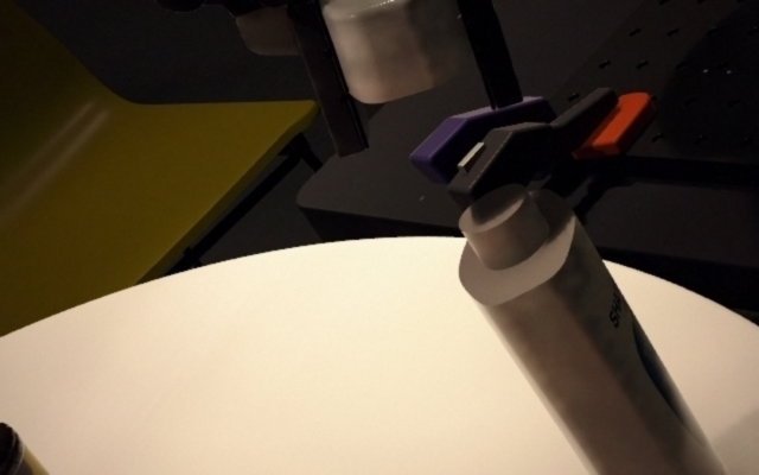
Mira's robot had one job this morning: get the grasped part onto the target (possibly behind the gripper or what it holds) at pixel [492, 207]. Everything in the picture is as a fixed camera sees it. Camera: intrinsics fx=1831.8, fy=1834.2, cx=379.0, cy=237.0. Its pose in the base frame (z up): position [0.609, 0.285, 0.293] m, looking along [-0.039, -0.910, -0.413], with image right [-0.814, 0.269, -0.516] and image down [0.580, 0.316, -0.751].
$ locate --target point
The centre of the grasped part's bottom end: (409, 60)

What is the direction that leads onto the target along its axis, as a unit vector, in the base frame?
[0.00, 0.00, -1.00]
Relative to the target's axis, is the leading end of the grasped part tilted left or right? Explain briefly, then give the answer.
Leading end at (409, 60)
10 mm back along its center line: (395, 20)
If it were straight, that would be at (386, 25)
The difference has a component of 10.5 px right
At about 4.5 px/mm, that's 10.5 / 4.5 = 2.3 mm
Its upper end leans asin(2.3 / 10) = 13° that way, so its leading end points left
Final answer: Left
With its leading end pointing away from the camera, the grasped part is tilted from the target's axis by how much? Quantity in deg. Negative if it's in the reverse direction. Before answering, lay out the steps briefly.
If it were straight, the grasped part would be seen about 70° from end-on
It's seen about 71° from end-on
Its upper end leans 71 - 70 = 1° away from the camera, so its leading end points toward the camera
Final answer: -1
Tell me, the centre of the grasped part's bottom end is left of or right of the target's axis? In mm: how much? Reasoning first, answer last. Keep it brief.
Leading end at (409, 60), target at (492, 207)
Gap along the axis ≈ 41.9 mm
Pushed straight on, it lands at (500, 202)
Its miss has a component of 9.8 px right
Scale that way ≈ 4.28 px/mm
Offset = 9.8 / 4.28 = 2.3 mm
Final answer: Right, 2.3 mm
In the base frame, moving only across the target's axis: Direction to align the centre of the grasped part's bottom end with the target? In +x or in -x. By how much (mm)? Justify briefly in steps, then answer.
Move right ≈ -2.3 mm, along [-0.99, 0.11, 0.00]
Move away from the camera ≈ -0.2 mm, along [-0.11, -0.99, 0.00]
x: -2.3 × -0.99 + -0.2 × -0.11 = 2.3 mm
Final answer: +x, 2.3 mm
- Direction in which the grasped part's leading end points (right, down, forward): [0.31, 0.86, 0.40]
